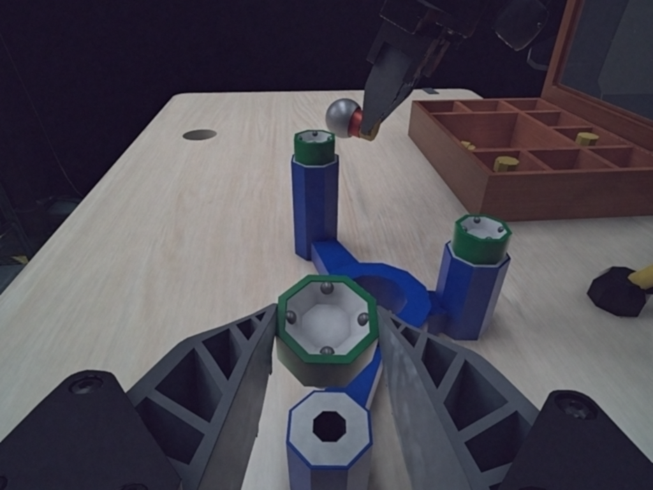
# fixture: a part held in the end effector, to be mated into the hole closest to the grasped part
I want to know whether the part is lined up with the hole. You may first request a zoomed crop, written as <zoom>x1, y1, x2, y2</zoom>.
<zoom>240, 250, 460, 470</zoom>
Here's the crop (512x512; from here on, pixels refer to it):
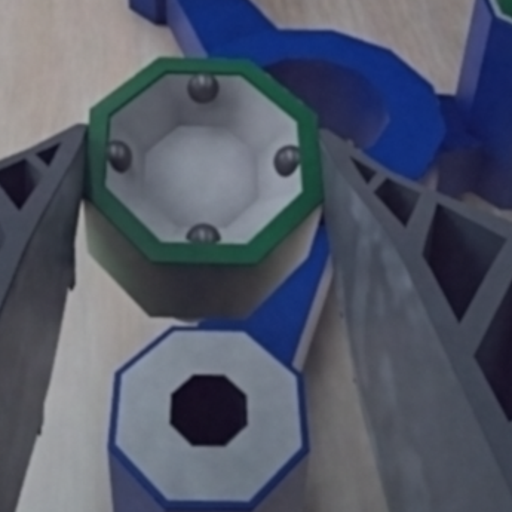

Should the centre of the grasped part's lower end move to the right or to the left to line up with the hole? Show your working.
Leading end at [189, 294], hole at [208, 409]
Gap along the axis ≈ 33.1 mm
Pushed straight in, it lands at [189, 410]
Its miss has a component of 18.7 px to the left
Scale that way ≈ 5.45 px/mm
Offset = 18.7 / 5.45 = 3.4 mm
Final answer: right

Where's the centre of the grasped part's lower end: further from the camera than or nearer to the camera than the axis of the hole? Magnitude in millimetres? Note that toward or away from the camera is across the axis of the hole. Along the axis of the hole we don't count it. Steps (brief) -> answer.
Leading end at [189, 294], hole at [208, 409]
Gap along the axis ≈ 33.1 mm
Pushed straight in, it lands at [189, 410]
Its miss has a component of 1.6 px nearer to the camera
Scale that way ≈ 5.09 px/mm
Offset = 1.6 / 5.09 = 0.3 mm
Final answer: 0.3 mm nearer

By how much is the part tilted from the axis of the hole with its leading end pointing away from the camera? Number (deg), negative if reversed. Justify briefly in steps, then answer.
If it were straight, the part would be seen about 38° from end-on
It's seen about 23° from end-on
Its back end leans 38 - 23 = 15° nearer to the camera, so its leading end points further from the camera
Final answer: 15

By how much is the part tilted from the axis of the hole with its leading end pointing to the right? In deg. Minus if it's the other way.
-3

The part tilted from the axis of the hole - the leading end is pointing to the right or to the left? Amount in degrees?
3° left
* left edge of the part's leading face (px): [157, 293]
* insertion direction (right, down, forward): [-0.01, 0.83, 0.56]
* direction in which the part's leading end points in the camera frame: [-0.05, 0.65, 0.76]
